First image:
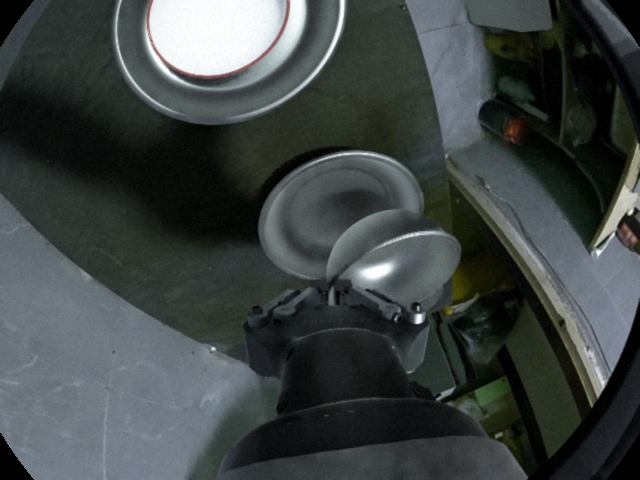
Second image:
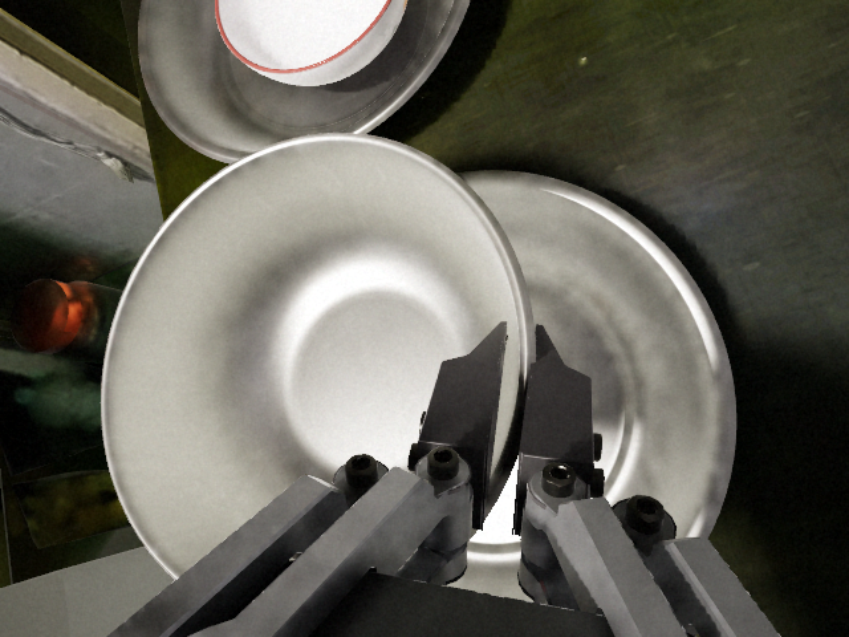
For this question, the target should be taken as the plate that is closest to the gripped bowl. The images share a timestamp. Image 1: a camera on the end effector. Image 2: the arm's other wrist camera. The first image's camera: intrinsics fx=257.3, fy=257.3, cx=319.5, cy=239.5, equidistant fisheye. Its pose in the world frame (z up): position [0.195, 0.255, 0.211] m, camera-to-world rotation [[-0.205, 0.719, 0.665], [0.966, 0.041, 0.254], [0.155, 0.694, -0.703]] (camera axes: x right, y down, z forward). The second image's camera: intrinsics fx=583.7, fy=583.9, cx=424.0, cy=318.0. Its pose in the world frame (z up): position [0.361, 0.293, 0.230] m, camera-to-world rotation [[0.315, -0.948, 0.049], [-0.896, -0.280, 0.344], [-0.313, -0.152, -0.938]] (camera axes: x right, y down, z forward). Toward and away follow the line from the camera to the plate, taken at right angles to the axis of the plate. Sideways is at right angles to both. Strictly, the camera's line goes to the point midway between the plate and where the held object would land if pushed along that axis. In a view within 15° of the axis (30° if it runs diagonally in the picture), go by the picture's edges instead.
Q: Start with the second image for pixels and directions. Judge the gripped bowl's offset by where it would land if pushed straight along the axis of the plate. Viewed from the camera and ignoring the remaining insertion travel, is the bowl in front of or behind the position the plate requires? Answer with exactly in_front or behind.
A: behind
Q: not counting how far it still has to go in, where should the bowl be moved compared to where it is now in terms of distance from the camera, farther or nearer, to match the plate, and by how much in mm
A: nearer, 29 mm
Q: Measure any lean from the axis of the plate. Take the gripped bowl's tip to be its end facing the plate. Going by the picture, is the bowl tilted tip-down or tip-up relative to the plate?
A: tip-down
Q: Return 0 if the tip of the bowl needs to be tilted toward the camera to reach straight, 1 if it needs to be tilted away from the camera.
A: 1
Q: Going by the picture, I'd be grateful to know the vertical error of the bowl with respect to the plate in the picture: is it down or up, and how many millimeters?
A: Up, 4 mm
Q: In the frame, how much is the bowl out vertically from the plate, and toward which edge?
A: 4 mm, toward the top edge
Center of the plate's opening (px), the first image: (346, 230)
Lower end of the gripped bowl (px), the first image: (377, 240)
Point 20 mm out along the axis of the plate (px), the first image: (351, 245)
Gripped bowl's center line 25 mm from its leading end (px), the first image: (387, 260)
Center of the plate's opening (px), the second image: (464, 401)
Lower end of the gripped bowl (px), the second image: (372, 379)
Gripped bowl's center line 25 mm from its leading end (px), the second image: (336, 370)
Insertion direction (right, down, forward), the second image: [0.31, 0.15, 0.94]
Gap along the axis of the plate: 15 mm
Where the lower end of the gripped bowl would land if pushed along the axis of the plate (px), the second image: (388, 382)
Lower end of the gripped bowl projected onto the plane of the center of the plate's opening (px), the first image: (373, 230)
